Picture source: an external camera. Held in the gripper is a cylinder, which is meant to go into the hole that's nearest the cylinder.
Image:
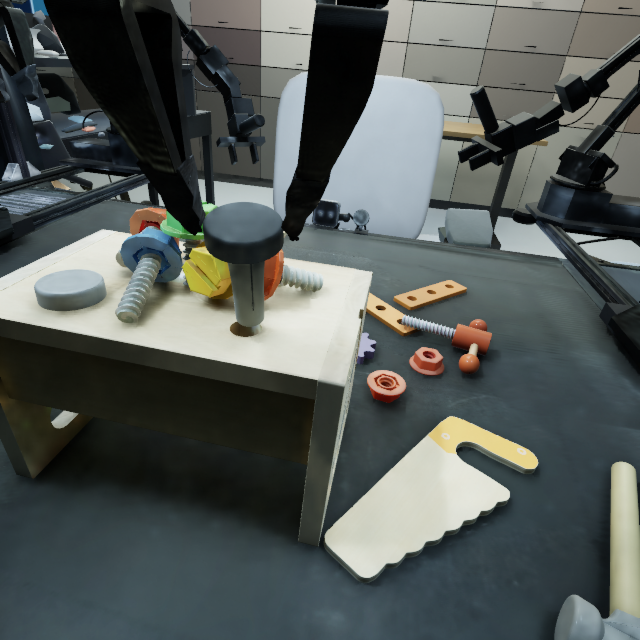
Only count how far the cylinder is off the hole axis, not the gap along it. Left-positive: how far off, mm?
-2.2 mm
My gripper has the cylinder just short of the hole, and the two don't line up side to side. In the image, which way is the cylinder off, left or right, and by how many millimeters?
Right, 2.2 mm
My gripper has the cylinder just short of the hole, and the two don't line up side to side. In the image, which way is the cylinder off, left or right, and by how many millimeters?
Right, 2.2 mm
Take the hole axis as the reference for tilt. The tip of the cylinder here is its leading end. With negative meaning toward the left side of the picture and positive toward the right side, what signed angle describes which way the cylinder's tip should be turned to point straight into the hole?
-3°
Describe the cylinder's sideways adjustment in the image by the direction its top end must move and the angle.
Right, 3°
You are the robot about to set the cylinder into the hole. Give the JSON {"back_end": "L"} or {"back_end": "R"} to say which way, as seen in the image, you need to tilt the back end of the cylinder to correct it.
{"back_end": "R"}
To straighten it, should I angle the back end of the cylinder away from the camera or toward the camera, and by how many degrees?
Away from the camera, 14 degrees
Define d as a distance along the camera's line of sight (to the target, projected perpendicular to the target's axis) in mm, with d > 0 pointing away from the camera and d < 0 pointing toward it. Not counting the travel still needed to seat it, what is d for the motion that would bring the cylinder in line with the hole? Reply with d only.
1.9
